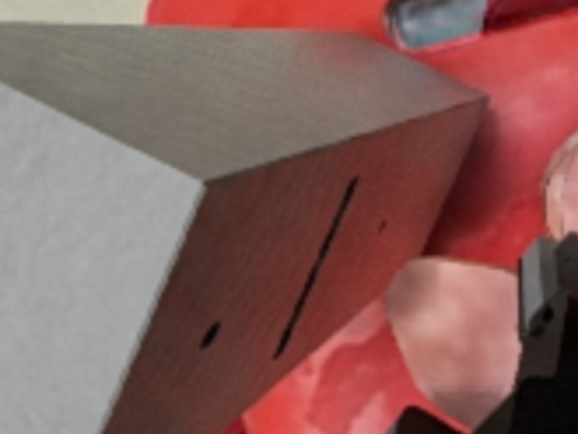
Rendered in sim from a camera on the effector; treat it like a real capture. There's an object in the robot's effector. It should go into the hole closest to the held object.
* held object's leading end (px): (392, 278)
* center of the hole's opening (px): (315, 268)
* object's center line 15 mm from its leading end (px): (448, 320)
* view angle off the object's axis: 79°
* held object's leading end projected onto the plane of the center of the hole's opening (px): (328, 246)
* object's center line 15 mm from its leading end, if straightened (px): (456, 309)
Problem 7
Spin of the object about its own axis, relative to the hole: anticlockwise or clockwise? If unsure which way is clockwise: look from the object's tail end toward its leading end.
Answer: anticlockwise
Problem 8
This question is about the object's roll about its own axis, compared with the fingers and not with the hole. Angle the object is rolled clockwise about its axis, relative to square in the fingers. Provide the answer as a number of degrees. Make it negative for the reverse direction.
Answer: -19
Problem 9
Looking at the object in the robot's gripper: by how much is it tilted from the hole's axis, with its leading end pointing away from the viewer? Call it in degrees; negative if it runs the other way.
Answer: 1
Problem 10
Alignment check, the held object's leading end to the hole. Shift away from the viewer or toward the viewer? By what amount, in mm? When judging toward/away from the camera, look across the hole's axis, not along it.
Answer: Can't tell exactly from this view: somewhere between 7.0 mm toward and 6.0 mm away. I'd look again from closer, or from another side.
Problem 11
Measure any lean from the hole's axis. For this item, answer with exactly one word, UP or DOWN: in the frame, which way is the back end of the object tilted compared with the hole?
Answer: DOWN
